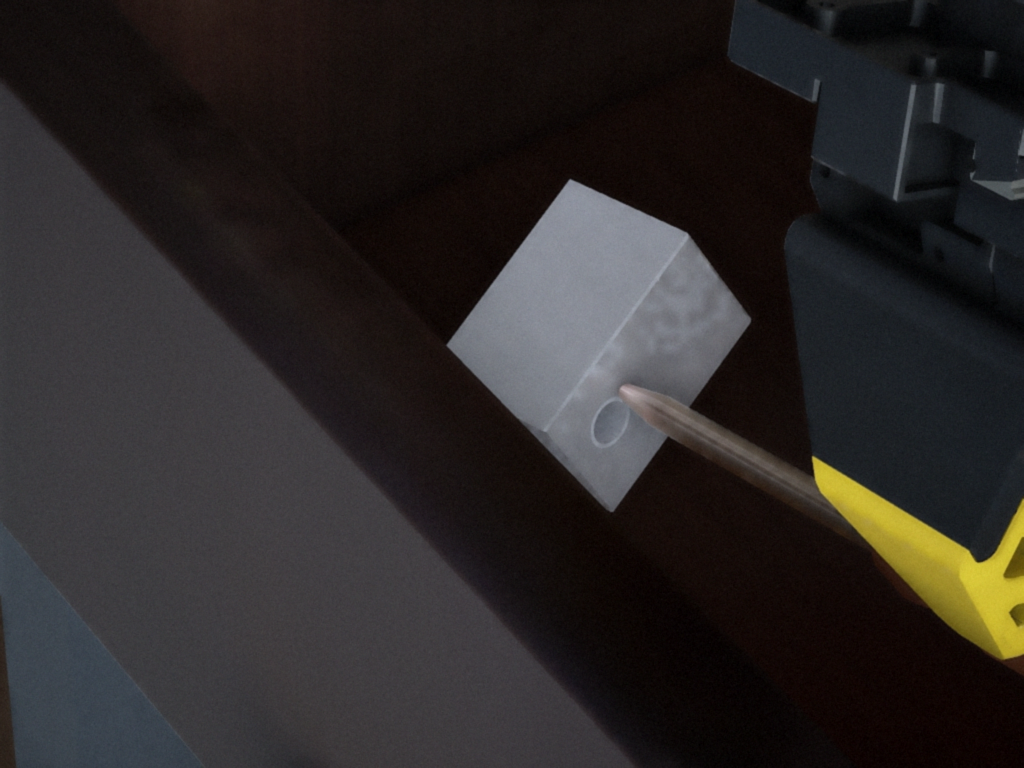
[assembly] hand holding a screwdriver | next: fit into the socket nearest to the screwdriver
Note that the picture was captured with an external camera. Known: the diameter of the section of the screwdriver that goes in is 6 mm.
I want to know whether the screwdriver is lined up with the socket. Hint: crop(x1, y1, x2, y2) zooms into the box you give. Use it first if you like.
crop(550, 280, 790, 520)
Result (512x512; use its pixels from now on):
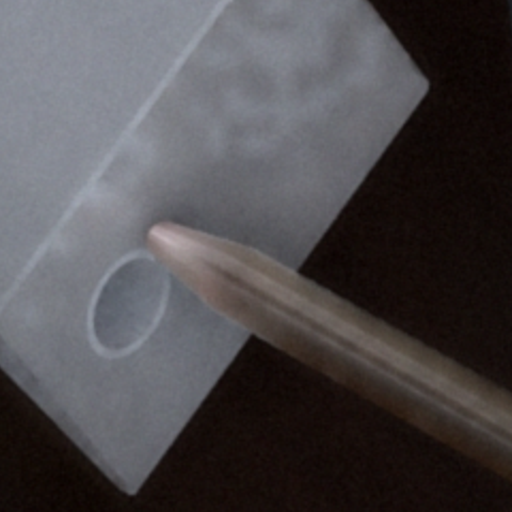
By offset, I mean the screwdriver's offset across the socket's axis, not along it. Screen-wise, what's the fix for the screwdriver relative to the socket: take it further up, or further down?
Take it further down on the screen.
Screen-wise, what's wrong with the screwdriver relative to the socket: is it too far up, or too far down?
It's too far up on the screen.
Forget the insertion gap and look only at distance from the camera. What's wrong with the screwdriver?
Too close to the camera.
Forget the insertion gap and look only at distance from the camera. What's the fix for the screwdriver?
Move it away from the camera.
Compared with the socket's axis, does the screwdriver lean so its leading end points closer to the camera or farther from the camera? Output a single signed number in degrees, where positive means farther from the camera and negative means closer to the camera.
8
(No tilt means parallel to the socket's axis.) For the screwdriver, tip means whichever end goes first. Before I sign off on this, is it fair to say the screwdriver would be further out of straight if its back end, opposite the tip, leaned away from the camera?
No
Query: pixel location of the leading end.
[160, 238]
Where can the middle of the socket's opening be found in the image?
[128, 303]
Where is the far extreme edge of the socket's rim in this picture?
[155, 317]
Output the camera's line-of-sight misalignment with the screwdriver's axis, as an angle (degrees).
44°
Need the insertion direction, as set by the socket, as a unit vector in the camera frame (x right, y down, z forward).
[-0.69, -0.35, 0.63]
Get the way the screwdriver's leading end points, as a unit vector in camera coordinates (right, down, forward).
[-0.59, -0.34, 0.73]
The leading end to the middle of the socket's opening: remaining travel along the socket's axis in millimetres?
1.7 mm
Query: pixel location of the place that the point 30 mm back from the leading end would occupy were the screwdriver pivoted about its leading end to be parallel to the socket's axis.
[430, 373]
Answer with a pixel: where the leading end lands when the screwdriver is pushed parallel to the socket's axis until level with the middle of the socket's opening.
[145, 230]
